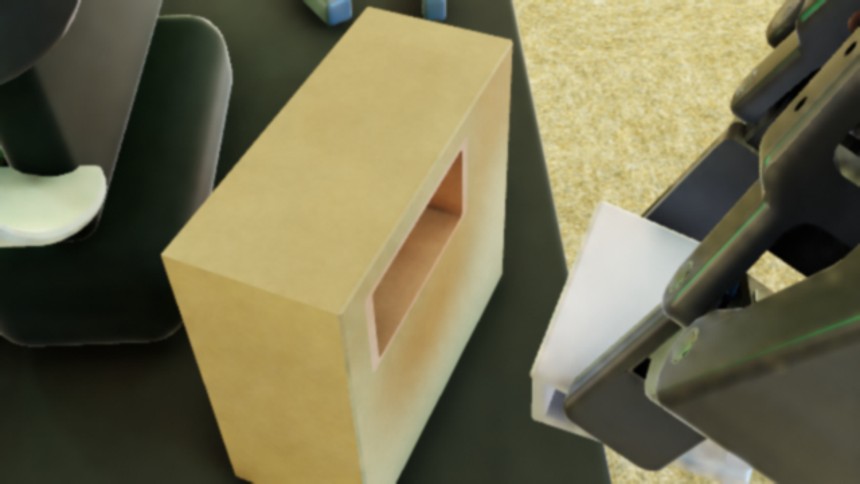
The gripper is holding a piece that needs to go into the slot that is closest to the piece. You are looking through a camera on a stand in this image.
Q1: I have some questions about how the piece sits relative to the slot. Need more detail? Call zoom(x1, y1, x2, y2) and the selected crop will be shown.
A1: zoom(250, 54, 680, 484)
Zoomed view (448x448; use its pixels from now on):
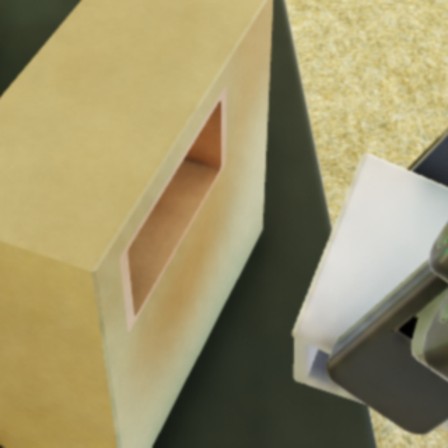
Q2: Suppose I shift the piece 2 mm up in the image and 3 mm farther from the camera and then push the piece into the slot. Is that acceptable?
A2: Not yet. That move goes the wrong way. Turn the piece 7 degrees clockwise, as seen from its back end. Move the piece 2 mm up in the image and 3 mm closer to the camera. Then push it straight in.
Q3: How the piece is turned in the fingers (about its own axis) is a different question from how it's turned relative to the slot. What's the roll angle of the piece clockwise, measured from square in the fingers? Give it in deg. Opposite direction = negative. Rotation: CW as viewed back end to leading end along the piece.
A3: -12
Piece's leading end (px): (326, 263)
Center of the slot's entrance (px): (179, 205)
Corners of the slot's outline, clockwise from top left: (221, 98), (221, 168), (134, 318), (127, 250)
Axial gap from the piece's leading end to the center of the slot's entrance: 31 mm
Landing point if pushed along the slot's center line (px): (180, 217)
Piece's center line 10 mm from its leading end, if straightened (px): (376, 278)
